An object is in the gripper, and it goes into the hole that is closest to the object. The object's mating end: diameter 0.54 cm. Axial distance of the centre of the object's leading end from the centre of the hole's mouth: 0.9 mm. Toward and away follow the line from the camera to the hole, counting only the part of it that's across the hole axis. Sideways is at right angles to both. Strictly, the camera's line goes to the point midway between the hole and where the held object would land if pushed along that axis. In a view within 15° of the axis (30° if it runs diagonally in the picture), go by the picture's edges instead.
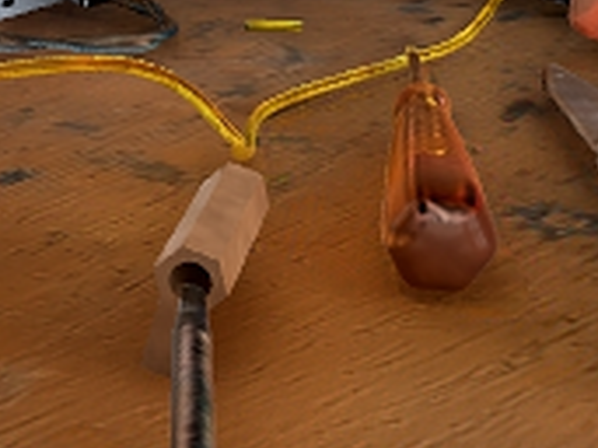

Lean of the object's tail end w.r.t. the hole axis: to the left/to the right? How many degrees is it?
right, 11°
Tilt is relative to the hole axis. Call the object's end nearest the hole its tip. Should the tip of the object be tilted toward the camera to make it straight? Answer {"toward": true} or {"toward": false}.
{"toward": true}
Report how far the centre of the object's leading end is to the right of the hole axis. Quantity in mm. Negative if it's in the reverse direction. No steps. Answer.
0
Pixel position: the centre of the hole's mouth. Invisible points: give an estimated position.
(190, 282)
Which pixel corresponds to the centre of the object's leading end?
(191, 286)
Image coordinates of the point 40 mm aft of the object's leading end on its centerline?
(193, 419)
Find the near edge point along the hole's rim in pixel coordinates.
(199, 264)
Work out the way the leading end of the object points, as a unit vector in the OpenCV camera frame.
[0.02, -0.38, 0.92]
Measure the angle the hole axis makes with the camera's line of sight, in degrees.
27°
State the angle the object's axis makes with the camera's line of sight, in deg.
24°
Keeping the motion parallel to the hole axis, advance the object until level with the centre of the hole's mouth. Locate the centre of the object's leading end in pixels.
(192, 283)
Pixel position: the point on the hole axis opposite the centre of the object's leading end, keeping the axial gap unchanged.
(189, 284)
